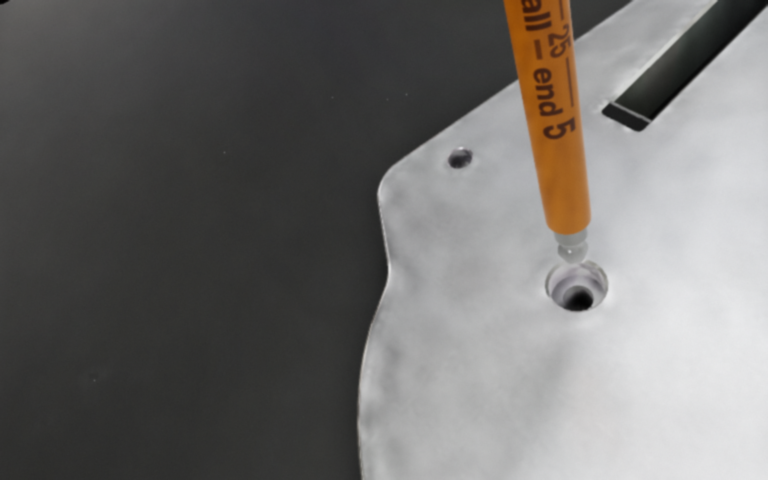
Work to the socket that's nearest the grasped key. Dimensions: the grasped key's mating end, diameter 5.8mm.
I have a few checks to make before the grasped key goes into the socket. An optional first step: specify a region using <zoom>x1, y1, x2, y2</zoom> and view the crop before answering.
<zoom>440, 130, 690, 380</zoom>
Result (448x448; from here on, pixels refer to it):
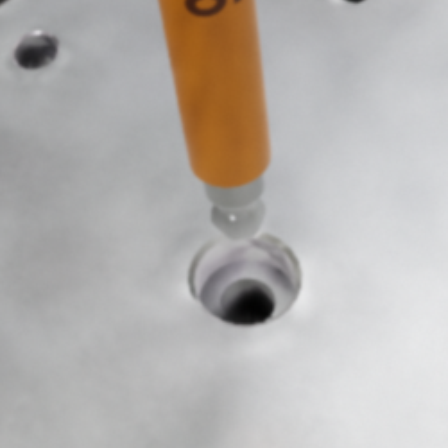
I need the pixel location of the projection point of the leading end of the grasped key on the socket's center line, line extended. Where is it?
[231, 184]
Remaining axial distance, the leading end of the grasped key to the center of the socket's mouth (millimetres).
21 mm
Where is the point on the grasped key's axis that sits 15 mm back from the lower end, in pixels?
[226, 133]
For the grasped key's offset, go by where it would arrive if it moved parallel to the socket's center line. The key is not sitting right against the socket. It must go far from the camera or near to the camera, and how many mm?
Far from the camera, by 5 mm.
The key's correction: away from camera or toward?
Away from the camera.
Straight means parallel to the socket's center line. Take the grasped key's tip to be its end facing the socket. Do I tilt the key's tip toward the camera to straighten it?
No.
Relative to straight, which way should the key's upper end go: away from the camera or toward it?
Its upper end should go toward the camera.
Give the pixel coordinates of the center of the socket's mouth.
[244, 277]
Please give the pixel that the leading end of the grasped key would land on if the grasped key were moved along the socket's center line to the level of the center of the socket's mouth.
[252, 314]
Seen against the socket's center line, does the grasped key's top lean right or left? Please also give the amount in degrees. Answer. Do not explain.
1° left
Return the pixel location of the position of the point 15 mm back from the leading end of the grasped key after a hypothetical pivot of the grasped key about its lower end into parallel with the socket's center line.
[229, 143]
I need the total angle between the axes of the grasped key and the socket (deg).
5
